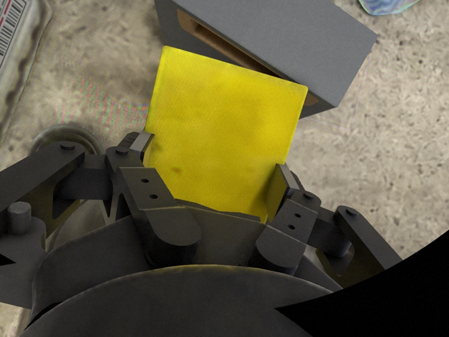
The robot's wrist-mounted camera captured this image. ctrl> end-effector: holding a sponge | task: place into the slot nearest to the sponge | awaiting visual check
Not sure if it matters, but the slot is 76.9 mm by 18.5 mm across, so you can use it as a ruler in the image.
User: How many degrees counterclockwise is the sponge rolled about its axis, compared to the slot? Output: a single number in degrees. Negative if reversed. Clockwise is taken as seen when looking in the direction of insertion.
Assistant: -4
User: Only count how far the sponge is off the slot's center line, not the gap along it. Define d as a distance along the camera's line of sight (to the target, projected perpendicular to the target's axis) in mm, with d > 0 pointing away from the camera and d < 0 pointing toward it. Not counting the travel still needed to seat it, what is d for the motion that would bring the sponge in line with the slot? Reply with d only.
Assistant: 20.8
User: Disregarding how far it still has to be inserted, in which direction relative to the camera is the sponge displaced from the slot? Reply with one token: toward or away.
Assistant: toward
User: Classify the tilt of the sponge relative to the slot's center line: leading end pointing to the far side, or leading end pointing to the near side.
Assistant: near side
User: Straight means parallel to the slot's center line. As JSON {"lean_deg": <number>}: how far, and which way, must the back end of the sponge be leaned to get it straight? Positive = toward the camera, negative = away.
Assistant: {"lean_deg": 14}
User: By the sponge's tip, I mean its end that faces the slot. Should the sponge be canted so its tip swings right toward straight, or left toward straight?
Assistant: Right
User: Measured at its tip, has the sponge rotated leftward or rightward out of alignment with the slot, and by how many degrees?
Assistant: Leftward, 16°
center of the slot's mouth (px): (247, 62)
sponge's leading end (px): (237, 66)
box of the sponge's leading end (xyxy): [163, 43, 306, 86]
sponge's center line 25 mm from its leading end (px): (225, 115)
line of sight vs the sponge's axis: 85°
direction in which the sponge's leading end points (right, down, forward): [0.26, -0.93, -0.24]
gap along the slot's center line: 12.5 mm
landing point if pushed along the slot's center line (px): (250, 45)
